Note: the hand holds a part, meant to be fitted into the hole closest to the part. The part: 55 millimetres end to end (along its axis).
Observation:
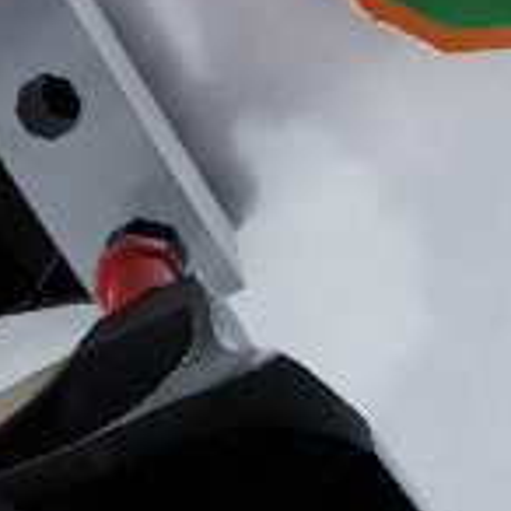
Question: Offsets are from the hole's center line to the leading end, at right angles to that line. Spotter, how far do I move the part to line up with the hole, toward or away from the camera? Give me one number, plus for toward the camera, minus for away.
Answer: -4.1 mm

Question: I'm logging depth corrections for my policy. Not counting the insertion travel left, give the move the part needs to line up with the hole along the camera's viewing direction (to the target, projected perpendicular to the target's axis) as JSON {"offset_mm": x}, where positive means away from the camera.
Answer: {"offset_mm": 4.1}

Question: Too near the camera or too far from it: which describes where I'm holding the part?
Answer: Too near the camera.

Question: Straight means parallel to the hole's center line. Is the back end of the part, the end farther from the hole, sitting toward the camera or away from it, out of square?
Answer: Toward the camera

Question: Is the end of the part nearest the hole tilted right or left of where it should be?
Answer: left

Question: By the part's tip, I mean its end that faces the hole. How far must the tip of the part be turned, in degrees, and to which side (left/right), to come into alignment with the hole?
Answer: 10 degrees, right
